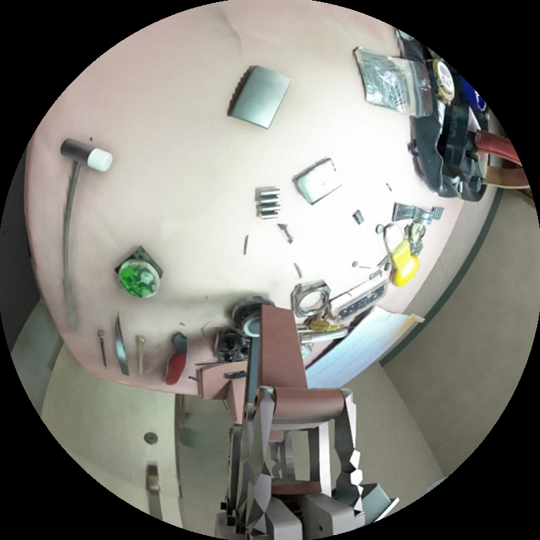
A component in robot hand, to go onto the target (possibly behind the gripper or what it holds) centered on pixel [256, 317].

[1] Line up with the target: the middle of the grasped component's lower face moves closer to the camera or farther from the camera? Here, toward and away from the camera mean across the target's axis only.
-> Farther

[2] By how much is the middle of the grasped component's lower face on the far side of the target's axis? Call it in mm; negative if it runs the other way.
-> -4.2

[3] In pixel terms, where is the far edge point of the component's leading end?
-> (261, 333)

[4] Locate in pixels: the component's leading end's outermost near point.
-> (255, 312)

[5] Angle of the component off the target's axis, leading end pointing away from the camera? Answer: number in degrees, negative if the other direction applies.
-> 1

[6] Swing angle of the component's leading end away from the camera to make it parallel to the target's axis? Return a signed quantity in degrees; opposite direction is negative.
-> -1

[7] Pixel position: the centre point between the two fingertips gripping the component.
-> (270, 329)

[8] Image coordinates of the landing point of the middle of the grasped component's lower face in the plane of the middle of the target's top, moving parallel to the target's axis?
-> (255, 313)

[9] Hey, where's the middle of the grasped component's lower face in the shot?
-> (258, 323)
